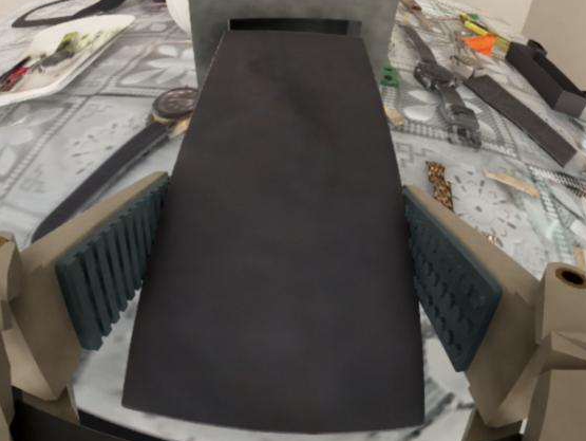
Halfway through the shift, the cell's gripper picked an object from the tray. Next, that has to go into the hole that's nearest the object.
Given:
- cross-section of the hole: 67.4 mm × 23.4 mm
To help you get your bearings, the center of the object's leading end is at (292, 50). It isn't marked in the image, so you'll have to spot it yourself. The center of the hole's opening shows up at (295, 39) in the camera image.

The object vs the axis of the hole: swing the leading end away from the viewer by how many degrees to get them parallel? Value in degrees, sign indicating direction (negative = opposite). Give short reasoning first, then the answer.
Leading end at (292, 50)
50 mm back along its center line: (287, 116)
If it were straight, that would be at (312, 105)
The difference has a component of 4.0 px away from the viewer
At about 2.17 px/mm, that's 4.0 / 2.17 = 1.8 mm
Its back end leans asin(1.8 / 50) = 2° that way, so its leading end points toward the viewer
Answer: 2
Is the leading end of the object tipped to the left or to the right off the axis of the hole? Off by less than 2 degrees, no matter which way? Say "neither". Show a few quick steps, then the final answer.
Leading end at (292, 50)
50 mm back along its center line: (287, 116)
If it were straight, that would be at (312, 105)
The difference has a component of 27.1 px to the left
At about 2.68 px/mm, that's 27.1 / 2.68 = 10.1 mm
Its back end leans asin(10.1 / 50) = 12° that way, so its leading end points to the right
Answer: Right
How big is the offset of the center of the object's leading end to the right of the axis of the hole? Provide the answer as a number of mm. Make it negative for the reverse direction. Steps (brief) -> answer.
Leading end at (292, 50), hole at (295, 39)
Gap along the axis ≈ 8.0 mm
Pushed straight in, it lands at (290, 44)
Its miss has a component of 6.7 px to the left
Scale that way ≈ 1.96 px/mm
Offset = 6.7 / 1.96 = 3.4 mm
Answer: -3.4
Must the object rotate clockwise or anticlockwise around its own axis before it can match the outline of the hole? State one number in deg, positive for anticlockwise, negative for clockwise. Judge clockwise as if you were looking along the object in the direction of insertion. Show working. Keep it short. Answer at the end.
Across its leading end, its midline runs from (226, 48) to (359, 55)
Matched to the hole, that would run from (226, 47) to (358, 57)
So it's rolled about 1° anticlockwise
Answer: -1
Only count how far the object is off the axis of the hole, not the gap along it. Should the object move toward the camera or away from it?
toward
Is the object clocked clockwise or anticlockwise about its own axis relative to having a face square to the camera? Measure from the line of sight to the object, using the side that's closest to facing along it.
Anticlockwise
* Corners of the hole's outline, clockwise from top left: (227, 19), (362, 21), (355, 60), (229, 61)
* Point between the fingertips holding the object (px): (284, 203)
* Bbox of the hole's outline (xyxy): [227, 19, 362, 61]
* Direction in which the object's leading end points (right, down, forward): [0.05, -0.82, 0.57]
